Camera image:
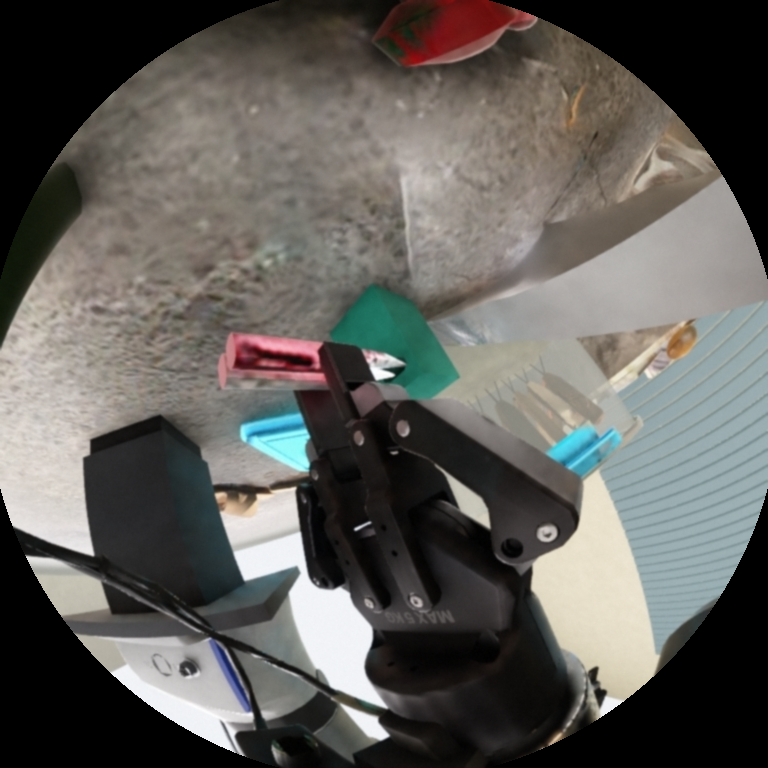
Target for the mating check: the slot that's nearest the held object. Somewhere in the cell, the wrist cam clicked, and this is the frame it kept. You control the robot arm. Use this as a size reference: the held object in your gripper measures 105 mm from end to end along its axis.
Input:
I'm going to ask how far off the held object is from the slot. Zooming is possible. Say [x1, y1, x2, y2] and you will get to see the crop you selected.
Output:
[310, 300, 490, 480]
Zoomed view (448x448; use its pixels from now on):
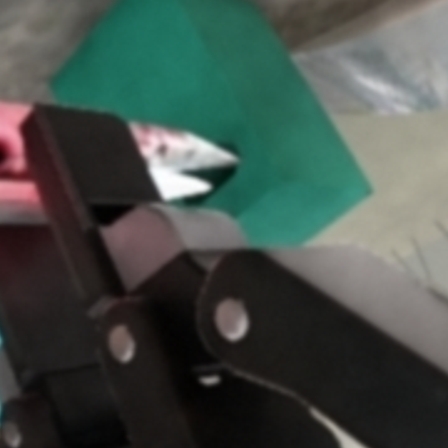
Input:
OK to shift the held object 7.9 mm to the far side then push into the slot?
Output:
Yes. It's already straight, so go ahead.
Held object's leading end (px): [224, 174]
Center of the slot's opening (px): [208, 174]
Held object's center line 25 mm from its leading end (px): [155, 168]
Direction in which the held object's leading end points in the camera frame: [0.65, 0.01, 0.76]
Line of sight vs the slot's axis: 39°
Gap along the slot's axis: 3.4 mm
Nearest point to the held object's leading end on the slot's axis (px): [200, 173]
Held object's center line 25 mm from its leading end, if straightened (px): [155, 167]
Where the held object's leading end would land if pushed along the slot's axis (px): [233, 175]
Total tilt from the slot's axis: 1°
